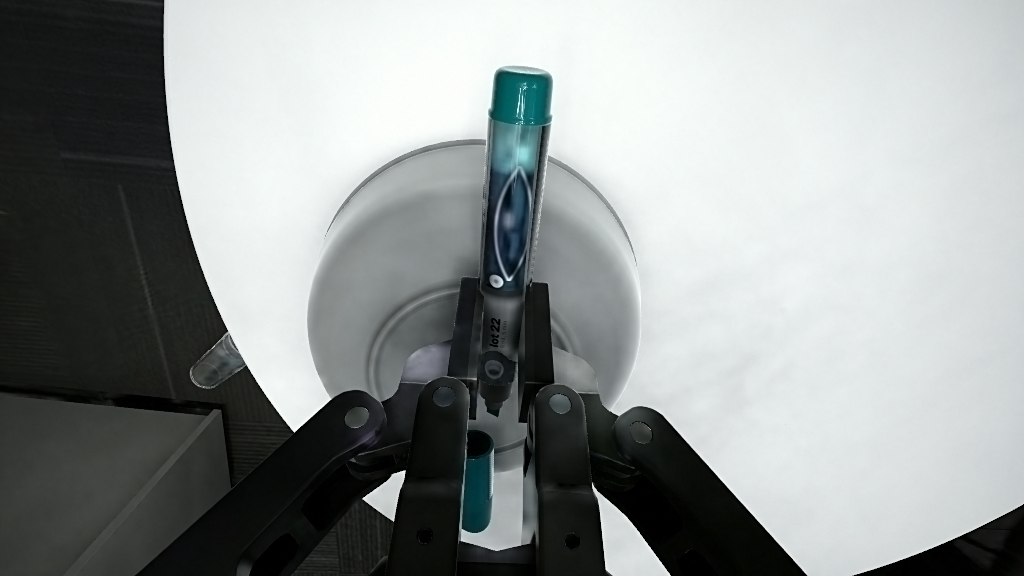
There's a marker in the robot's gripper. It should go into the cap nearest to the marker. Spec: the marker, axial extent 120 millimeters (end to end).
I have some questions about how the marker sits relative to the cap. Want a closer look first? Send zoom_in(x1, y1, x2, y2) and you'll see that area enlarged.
zoom_in(390, 320, 580, 510)
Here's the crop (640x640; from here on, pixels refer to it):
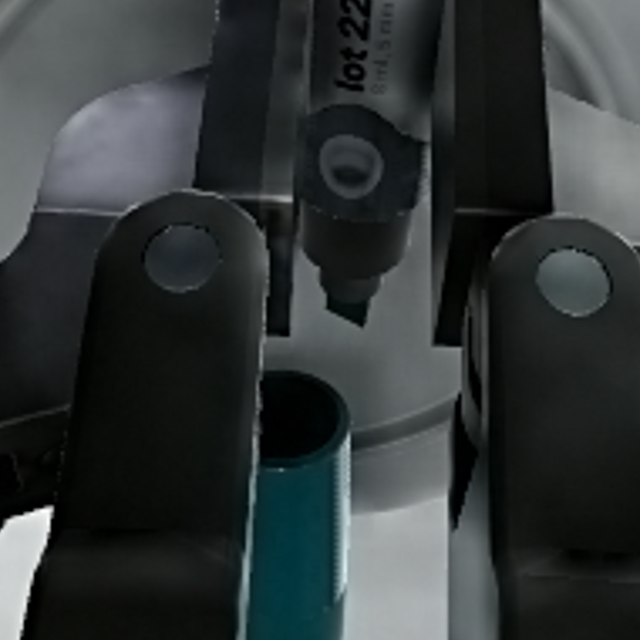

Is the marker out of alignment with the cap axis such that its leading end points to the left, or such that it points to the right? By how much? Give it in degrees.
0°

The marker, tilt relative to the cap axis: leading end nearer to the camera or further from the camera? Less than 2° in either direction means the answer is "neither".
Further

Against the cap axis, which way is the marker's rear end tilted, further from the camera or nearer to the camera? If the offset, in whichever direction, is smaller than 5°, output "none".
Nearer
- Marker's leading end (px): (354, 314)
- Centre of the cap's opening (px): (281, 415)
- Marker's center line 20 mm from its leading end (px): (365, 192)
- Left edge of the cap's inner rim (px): (223, 412)
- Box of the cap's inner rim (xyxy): [223, 375, 339, 458]
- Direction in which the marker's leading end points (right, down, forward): [-0.08, 0.81, 0.57]
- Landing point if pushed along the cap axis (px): (344, 421)
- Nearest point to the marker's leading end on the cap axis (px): (288, 308)
